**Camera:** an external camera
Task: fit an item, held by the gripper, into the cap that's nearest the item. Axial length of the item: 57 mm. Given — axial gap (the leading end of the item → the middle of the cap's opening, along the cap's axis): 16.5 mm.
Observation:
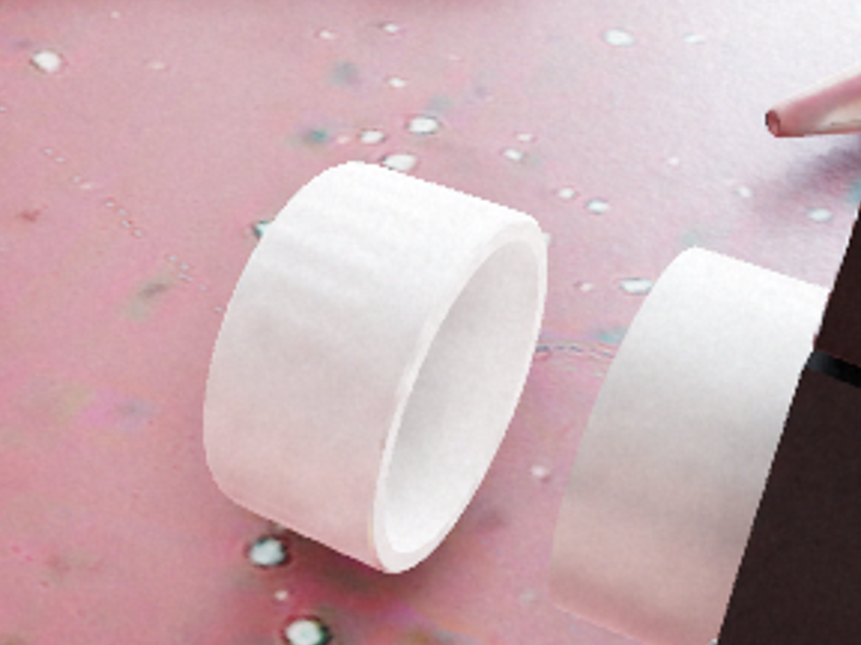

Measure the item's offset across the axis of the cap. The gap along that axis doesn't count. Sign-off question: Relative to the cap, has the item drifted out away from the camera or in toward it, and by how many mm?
In toward the camera, 15 mm
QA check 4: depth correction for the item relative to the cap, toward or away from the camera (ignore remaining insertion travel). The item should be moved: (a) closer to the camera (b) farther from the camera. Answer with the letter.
b
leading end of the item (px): (630, 431)
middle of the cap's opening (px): (464, 398)
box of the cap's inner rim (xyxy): [383, 240, 538, 552]
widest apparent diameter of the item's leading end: 385 px
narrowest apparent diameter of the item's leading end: 80 px
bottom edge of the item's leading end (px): (560, 608)
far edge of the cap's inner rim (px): (506, 414)
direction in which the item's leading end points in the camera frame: [-0.86, -0.36, 0.36]
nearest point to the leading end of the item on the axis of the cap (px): (657, 475)
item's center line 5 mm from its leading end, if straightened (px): (699, 458)
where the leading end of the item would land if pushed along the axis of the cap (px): (417, 348)
